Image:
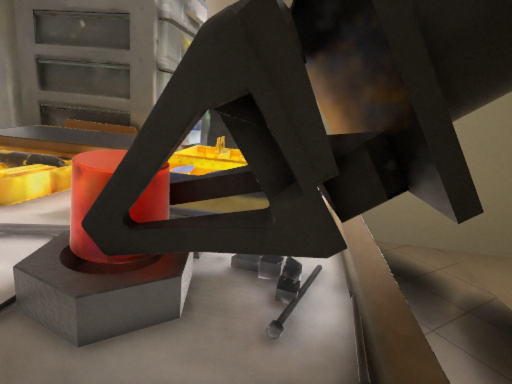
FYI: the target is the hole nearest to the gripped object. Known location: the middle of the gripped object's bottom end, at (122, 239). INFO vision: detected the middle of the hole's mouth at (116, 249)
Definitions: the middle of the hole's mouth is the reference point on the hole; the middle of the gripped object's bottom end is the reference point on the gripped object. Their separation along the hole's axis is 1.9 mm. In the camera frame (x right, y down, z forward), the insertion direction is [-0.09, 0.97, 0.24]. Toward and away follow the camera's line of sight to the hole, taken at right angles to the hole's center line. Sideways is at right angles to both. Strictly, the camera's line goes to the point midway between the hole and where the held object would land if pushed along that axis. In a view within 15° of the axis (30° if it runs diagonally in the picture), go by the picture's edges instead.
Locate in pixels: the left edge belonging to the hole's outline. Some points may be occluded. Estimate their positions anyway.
(59, 254)
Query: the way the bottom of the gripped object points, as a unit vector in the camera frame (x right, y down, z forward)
[-0.14, 0.94, 0.30]
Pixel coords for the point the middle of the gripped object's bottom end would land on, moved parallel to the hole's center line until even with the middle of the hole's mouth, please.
(122, 244)
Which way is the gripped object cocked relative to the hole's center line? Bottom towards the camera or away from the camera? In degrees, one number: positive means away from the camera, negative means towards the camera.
4.2
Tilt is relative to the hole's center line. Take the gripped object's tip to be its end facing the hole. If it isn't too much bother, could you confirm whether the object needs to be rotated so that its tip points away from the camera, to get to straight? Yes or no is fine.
No
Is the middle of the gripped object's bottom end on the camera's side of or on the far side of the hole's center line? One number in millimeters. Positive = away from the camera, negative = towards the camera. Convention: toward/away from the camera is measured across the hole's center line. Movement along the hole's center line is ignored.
5.0
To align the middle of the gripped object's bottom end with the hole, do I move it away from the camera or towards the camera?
towards
